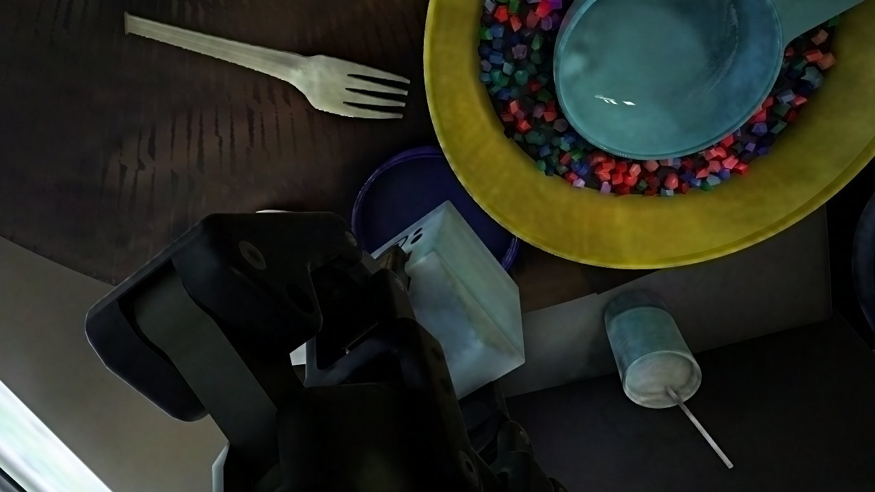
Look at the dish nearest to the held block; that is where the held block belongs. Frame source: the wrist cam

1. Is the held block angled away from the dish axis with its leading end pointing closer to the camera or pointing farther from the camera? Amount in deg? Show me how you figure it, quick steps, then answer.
Leading end at [435, 276]
30 mm back along its center line: [426, 309]
If it were straight, that would be at [426, 319]
The difference has a component of 9.4 px closer to the camera
At about 2.19 px/mm, that's 9.4 / 2.19 = 4.3 mm
Its rear end leans asin(4.3 / 30) = 8° that way, so its leading end points farther from the camera
=> 8 deg farther
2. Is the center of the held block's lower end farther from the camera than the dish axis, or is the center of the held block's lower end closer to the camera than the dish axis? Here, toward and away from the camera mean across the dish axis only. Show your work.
Leading end at [435, 276], dish at [434, 233]
Gap along the axis ≈ 68.7 mm
Pushed straight in, it lands at [450, 207]
Its miss has a component of 28.8 px closer to the camera
Scale that way ≈ 1.66 px/mm
Offset = 28.8 / 1.66 = 17.3 mm
=> closer
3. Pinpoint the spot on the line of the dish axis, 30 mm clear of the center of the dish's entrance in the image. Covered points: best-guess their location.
[427, 261]
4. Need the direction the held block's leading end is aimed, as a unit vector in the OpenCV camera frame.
[0.10, -0.35, 0.93]
